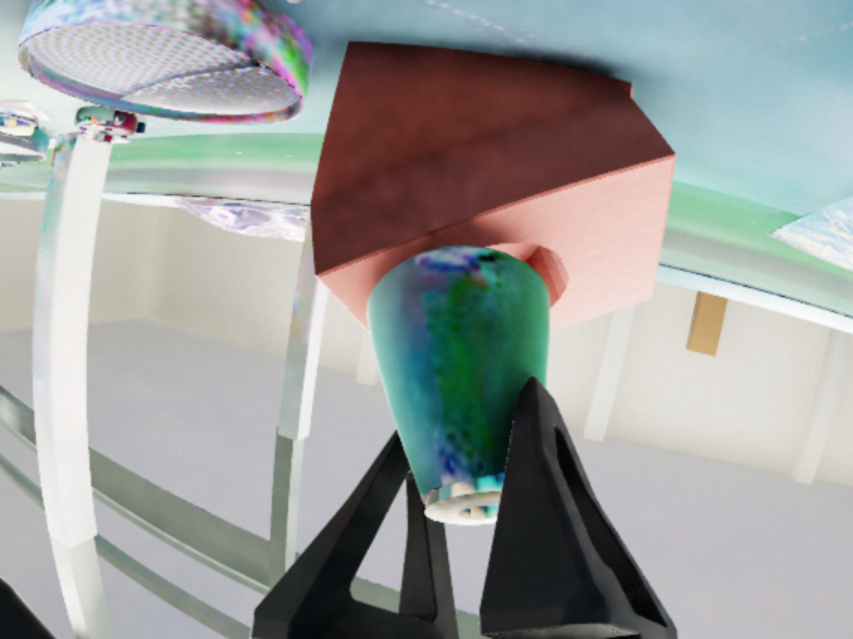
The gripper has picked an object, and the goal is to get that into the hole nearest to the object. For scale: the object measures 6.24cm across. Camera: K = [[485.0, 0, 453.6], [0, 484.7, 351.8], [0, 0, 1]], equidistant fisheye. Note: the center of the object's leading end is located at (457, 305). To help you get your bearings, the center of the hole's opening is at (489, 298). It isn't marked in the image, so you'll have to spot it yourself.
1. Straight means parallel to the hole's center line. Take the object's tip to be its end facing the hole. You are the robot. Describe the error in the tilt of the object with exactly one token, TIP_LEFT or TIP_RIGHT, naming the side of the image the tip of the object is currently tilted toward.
TIP_RIGHT

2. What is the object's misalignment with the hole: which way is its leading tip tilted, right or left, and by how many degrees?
Right, 8 degrees
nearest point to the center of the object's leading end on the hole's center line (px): (495, 316)
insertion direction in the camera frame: [-0.23, -0.86, 0.45]

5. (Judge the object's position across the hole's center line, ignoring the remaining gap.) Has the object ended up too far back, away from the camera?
No

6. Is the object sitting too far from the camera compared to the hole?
No

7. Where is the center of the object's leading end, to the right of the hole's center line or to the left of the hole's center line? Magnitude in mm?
left, 11.6 mm
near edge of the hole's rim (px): (476, 248)
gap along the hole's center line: 8.3 mm
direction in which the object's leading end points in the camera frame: [-0.07, -0.82, 0.57]
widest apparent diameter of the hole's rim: 169 px
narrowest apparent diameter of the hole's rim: 89 px

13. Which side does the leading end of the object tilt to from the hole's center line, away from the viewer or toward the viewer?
away

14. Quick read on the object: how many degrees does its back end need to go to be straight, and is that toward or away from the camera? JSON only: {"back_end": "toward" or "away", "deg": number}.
{"back_end": "away", "deg": 9}
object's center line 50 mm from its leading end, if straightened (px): (495, 441)
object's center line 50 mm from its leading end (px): (470, 438)
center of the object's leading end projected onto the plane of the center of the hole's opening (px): (452, 286)
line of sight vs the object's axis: 50°
